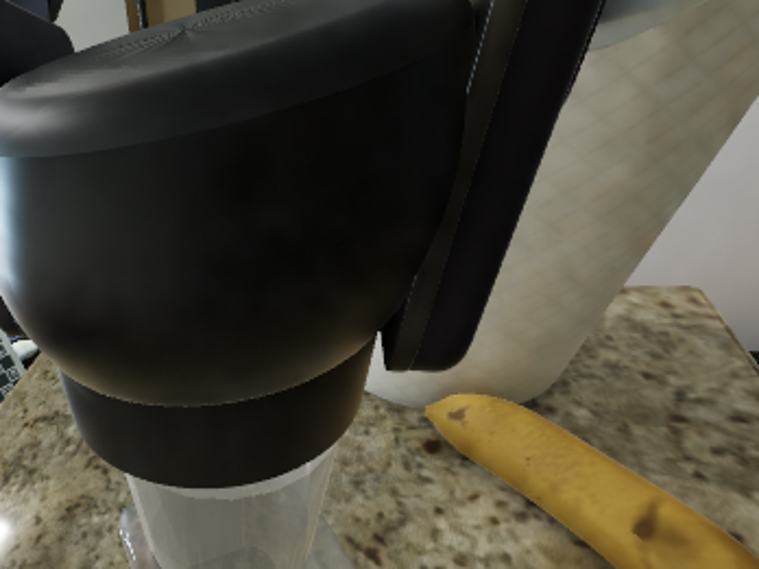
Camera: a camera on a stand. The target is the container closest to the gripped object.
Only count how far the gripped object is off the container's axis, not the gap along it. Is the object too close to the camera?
Yes.
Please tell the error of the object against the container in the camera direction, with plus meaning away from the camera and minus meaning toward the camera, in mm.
-2 mm
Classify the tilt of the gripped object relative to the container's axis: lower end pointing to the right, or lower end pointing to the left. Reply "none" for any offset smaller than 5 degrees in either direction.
none
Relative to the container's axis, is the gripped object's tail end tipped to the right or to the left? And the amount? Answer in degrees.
1 degree right
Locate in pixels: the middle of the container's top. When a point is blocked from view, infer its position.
(219, 408)
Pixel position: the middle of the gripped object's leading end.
(205, 378)
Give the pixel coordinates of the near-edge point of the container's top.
(226, 501)
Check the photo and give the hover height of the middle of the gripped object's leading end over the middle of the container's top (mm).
9
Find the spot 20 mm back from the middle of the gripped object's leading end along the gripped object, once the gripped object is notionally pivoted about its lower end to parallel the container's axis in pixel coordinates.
(196, 265)
